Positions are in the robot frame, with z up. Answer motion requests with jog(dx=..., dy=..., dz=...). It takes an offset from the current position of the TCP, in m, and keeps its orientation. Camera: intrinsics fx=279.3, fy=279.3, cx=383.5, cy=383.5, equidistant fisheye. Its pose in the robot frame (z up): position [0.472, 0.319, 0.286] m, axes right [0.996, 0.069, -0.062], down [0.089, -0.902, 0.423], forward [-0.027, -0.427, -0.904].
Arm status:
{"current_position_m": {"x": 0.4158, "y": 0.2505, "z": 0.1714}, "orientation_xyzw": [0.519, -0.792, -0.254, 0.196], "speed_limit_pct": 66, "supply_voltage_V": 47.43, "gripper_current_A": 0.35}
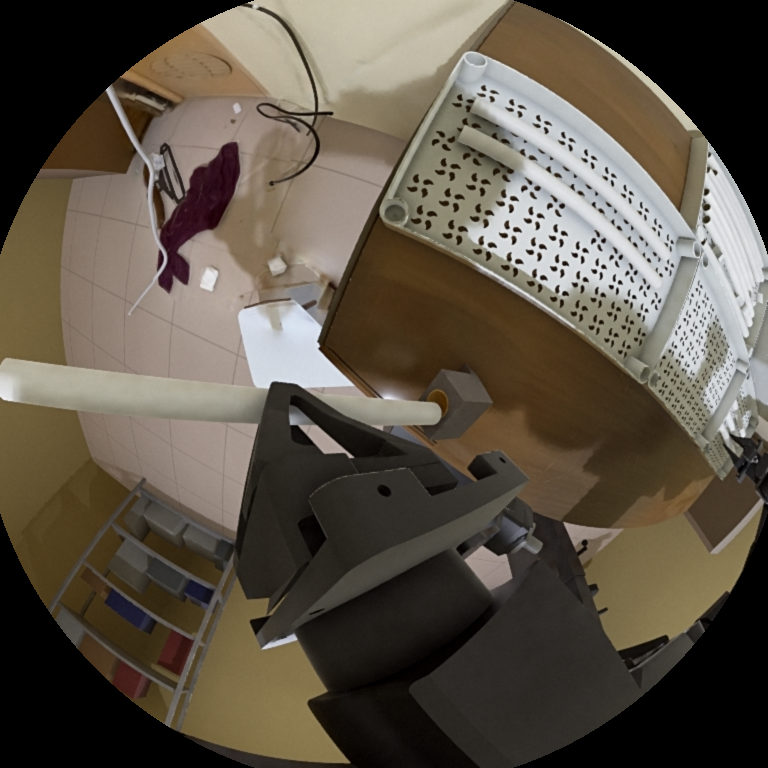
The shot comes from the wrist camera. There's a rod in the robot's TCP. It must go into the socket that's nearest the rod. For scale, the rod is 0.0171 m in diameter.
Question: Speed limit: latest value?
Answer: 66%

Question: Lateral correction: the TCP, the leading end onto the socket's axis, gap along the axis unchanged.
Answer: jog(dx=-0.0005, dy=0.0061, dz=-0.0037)
